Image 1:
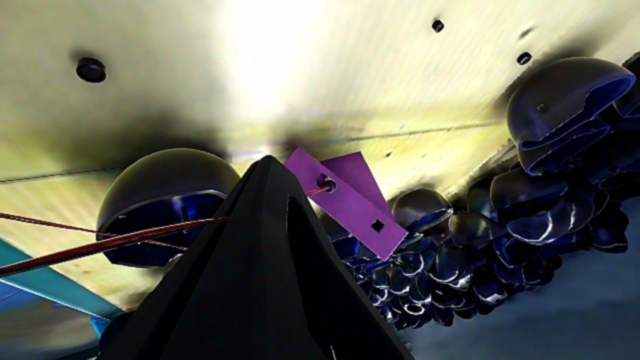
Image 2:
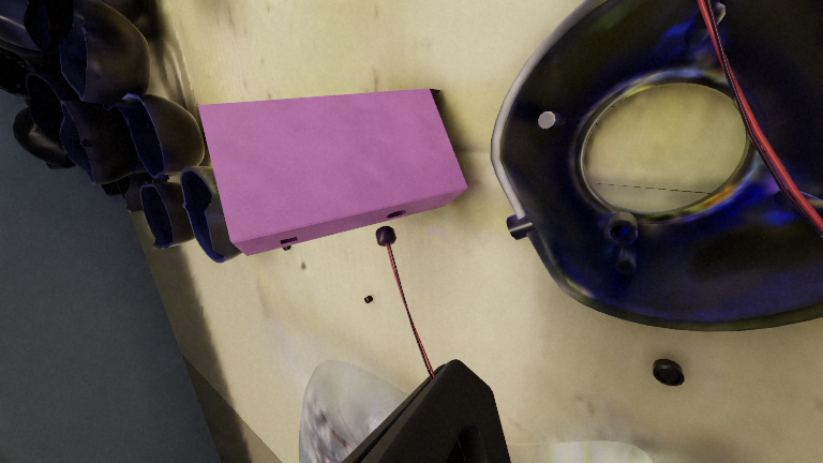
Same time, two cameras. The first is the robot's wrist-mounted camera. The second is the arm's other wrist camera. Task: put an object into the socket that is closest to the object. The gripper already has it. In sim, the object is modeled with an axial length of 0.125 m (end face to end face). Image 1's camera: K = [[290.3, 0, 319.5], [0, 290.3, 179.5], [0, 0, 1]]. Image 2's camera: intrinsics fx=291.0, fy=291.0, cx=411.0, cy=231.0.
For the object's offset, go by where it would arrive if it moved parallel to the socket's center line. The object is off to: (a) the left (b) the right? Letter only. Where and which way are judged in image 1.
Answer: b
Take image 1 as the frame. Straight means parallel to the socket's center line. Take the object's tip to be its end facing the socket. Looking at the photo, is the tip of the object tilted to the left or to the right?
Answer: To the right.
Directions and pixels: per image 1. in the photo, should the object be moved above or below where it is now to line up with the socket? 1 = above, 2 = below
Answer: 1
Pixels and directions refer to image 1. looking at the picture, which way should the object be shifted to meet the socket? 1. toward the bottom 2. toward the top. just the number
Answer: 2
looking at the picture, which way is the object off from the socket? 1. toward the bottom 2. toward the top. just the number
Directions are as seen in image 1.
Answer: 1
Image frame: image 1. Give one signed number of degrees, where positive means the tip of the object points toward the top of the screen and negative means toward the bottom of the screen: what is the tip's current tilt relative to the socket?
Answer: 14
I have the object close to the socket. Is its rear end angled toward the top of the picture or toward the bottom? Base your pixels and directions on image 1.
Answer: Bottom
